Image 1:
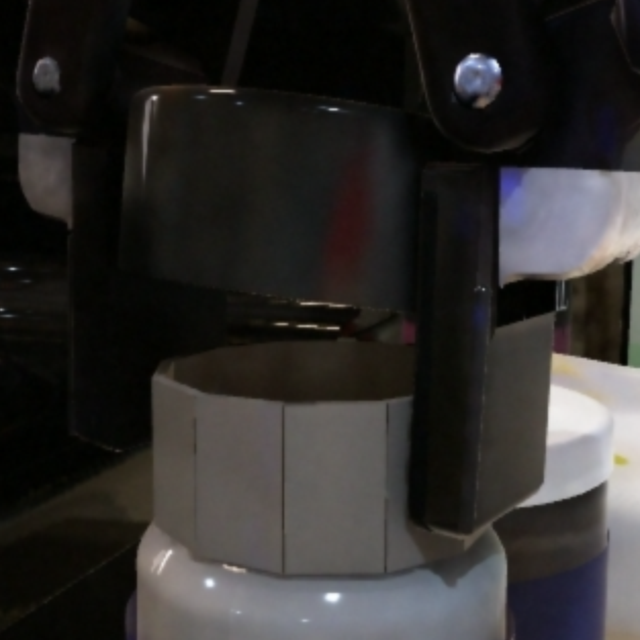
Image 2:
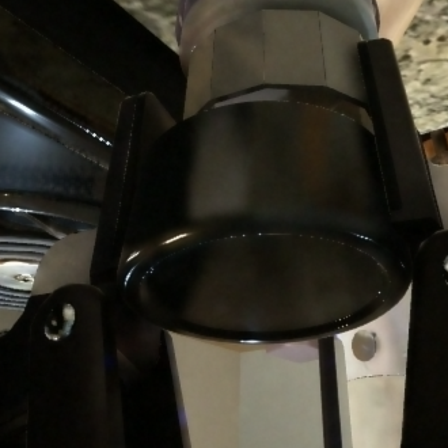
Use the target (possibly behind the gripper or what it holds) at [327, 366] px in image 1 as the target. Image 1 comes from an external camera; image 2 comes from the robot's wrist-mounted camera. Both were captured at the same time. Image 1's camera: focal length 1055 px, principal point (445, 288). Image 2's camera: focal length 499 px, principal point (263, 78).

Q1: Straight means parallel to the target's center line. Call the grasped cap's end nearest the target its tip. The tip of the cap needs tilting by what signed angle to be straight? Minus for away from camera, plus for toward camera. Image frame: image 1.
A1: -5.2°
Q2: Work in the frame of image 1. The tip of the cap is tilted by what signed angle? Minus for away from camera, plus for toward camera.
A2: +5.2°
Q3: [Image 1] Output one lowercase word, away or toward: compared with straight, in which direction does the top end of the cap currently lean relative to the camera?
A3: away
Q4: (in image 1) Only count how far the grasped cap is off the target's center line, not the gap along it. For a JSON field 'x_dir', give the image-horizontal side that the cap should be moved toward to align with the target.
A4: right
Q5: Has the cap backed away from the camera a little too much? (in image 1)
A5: Yes
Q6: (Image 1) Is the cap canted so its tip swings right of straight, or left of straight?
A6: Left
